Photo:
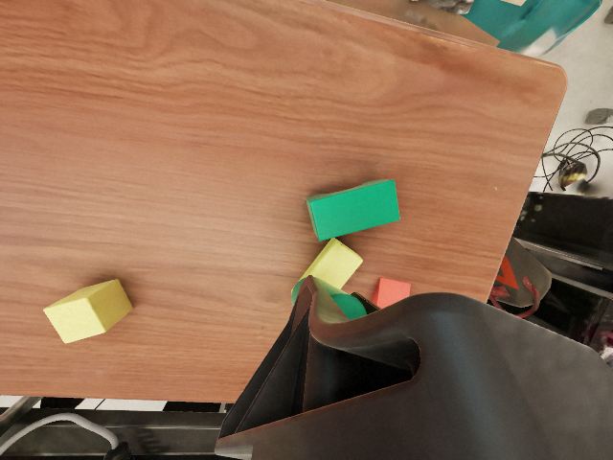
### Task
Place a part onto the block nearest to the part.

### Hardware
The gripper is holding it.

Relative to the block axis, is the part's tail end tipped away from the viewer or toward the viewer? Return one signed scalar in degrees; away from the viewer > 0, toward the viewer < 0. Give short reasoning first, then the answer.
Leading end at (310, 296)
10 mm back along its center line: (313, 299)
If it were straight, that would be at (311, 303)
The difference has a component of 2.7 px toward the viewer
At about 1.23 px/mm, that's 2.7 / 1.23 = 2.2 mm
Its tail end leans asin(2.2 / 10) = 13° that way, so its leading end points away from the viewer
=> -13

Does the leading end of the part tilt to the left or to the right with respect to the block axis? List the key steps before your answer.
Leading end at (310, 296)
10 mm back along its center line: (313, 299)
If it were straight, that would be at (311, 303)
The difference has a component of 3.0 px to the right
At about 1.39 px/mm, that's 3.0 / 1.39 = 2.2 mm
Its tail end leans asin(2.2 / 10) = 13° that way, so its leading end points to the left
=> Left

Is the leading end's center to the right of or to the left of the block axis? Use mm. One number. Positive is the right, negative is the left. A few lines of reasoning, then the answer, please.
Leading end at (310, 296), block at (327, 280)
Gap along the axis ≈ 9.4 mm
Pushed straight on, it lands at (309, 289)
Its miss has a component of 20.2 px to the left
Scale that way ≈ 1.24 px/mm
Offset = 20.2 / 1.24 = 16.3 mm
=> -16.3

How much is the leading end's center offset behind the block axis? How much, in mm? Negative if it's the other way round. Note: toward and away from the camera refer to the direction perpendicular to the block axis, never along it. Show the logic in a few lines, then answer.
Leading end at (310, 296), block at (327, 280)
Gap along the axis ≈ 9.4 mm
Pushed straight on, it lands at (309, 289)
Its miss has a component of 3.8 px away from the viewer
Scale that way ≈ 1.12 px/mm
Offset = 3.8 / 1.12 = 3.4 mm
=> +3.4
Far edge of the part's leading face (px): (316, 314)
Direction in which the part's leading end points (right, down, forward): [-0.23, 0.04, 0.97]
